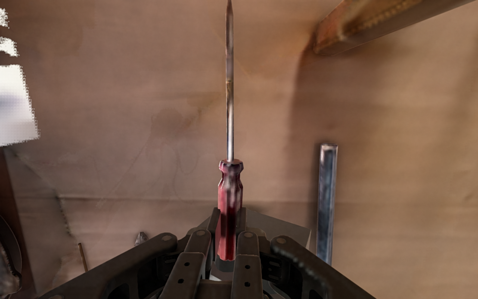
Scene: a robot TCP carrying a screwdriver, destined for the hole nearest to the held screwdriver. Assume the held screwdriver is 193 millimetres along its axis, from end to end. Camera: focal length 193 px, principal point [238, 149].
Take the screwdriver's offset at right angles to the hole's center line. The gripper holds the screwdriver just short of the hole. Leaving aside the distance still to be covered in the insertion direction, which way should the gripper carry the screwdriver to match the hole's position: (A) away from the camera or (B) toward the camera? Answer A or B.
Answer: B
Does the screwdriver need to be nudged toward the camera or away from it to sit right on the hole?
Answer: Toward it
